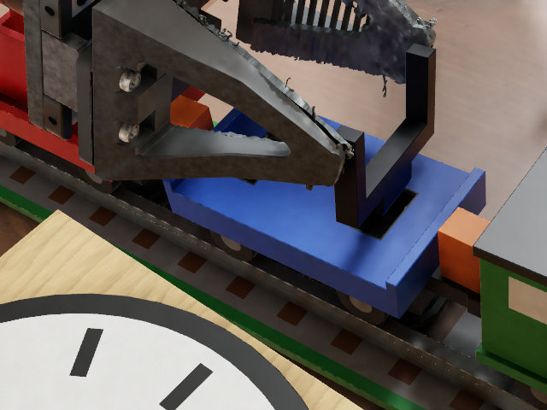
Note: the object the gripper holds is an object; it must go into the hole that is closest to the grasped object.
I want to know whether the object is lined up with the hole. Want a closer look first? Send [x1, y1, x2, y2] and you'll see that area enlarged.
[270, 60, 530, 320]
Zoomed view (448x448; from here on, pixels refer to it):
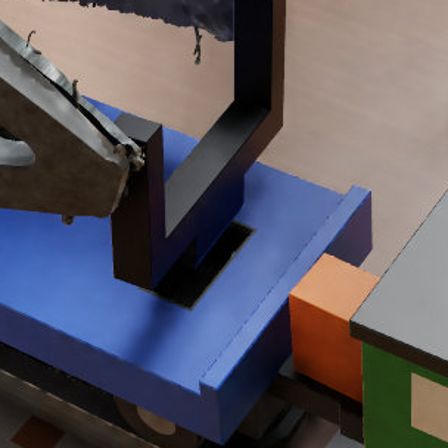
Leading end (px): (202, 235)
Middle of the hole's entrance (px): (198, 258)
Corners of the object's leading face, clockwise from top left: (208, 201), (242, 211), (195, 271), (161, 259)
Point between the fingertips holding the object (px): (197, 85)
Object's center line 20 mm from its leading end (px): (201, 153)
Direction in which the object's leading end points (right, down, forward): [0.08, 0.75, 0.66]
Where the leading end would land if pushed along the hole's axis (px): (203, 249)

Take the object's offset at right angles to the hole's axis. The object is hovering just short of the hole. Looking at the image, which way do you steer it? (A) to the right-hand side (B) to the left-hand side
B

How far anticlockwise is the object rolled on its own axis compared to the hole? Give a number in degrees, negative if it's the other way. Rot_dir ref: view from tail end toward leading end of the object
+5

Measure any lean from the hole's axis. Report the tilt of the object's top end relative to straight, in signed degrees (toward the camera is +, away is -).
-6°

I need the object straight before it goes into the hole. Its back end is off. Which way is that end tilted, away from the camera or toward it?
Away from the camera.

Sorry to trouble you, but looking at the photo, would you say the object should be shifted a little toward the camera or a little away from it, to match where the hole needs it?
toward

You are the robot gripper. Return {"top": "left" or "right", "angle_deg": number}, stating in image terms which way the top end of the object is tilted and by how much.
{"top": "right", "angle_deg": 4}

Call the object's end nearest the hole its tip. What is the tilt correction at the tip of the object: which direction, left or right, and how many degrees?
Right, 4°
